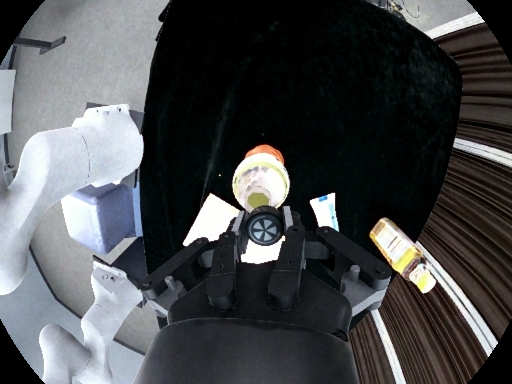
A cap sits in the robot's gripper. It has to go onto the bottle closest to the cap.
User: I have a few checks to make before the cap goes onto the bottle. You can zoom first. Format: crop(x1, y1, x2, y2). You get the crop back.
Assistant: crop(190, 170, 290, 270)
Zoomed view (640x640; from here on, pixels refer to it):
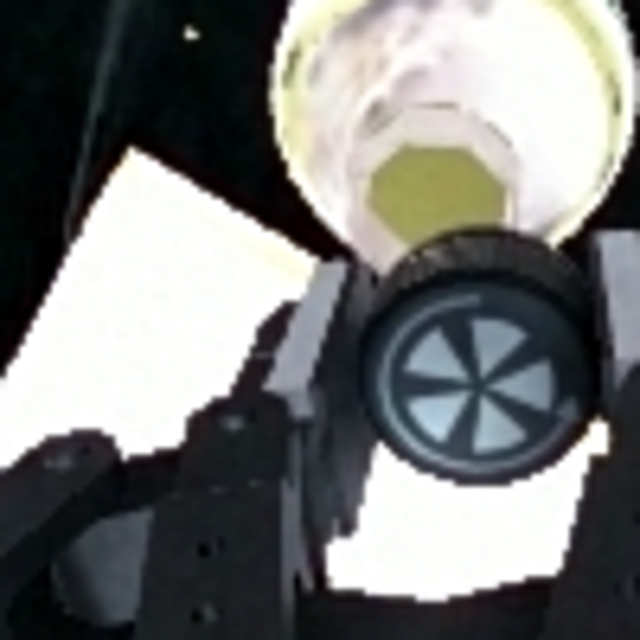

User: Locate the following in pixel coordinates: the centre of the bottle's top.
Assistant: (433, 217)

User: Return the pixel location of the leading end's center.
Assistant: (484, 333)

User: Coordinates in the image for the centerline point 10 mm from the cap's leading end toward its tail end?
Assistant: (481, 365)

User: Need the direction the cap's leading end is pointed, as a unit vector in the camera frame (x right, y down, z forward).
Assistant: [0.09, -0.27, 0.96]

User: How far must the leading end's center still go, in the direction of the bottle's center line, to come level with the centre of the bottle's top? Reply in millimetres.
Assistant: 11.1 mm

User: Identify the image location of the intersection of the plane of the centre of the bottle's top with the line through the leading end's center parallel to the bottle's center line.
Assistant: (486, 297)

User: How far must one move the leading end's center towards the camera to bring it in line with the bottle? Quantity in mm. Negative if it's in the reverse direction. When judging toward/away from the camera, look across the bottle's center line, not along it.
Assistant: 11.7

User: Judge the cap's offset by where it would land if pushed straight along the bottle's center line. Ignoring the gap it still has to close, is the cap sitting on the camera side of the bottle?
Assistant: No

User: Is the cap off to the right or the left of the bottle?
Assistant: It's off to the right.

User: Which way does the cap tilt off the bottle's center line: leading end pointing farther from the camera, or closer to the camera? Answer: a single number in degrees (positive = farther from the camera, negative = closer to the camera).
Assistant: 4

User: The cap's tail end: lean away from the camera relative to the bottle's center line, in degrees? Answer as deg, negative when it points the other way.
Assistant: -4

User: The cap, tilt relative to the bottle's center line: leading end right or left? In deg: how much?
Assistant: 1° right
